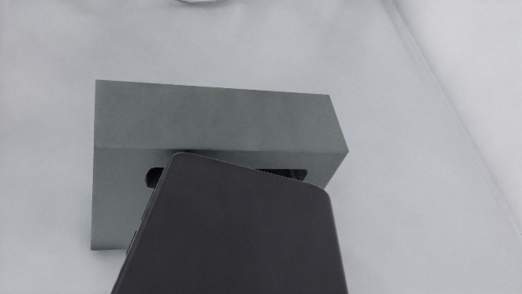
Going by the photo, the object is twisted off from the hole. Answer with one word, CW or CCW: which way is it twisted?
CW

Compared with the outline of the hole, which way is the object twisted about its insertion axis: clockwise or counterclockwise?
It's twisted clockwise.

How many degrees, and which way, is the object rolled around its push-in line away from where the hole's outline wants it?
1.7° clockwise.

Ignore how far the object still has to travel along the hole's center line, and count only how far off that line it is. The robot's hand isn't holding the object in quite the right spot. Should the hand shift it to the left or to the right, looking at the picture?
It should shift it to the left.

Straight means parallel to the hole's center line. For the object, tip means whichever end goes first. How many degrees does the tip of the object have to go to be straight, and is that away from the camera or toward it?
29.0°, toward the camera

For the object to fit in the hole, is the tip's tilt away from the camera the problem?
Yes

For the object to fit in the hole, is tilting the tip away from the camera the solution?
No

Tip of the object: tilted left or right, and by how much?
Right by 8.6°

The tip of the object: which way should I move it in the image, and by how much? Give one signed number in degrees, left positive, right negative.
8.6°

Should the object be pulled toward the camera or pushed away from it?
pushed
